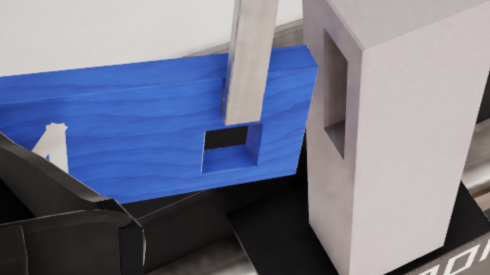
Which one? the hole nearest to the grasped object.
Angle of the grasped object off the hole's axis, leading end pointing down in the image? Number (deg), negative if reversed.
13
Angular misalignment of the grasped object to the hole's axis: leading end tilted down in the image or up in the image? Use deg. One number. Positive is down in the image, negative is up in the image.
13
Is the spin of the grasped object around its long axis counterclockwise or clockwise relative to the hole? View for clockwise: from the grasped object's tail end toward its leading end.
counterclockwise
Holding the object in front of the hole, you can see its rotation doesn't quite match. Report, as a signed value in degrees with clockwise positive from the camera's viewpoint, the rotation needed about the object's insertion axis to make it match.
+5 degrees
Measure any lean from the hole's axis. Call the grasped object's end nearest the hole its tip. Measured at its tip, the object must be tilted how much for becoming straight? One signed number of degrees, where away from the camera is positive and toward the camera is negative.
-6°
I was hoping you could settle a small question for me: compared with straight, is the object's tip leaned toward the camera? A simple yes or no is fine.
No
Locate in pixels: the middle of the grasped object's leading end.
(301, 112)
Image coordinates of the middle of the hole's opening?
(334, 98)
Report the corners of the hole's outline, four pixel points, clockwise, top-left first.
(323, 26), (347, 61), (344, 160), (323, 128)
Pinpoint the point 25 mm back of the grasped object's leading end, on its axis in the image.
(198, 127)
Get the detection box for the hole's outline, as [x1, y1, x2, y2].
[323, 26, 347, 160]
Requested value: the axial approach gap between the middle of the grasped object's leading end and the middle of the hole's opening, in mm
9.2
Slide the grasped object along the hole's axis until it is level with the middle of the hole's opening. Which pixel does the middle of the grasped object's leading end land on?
(335, 99)
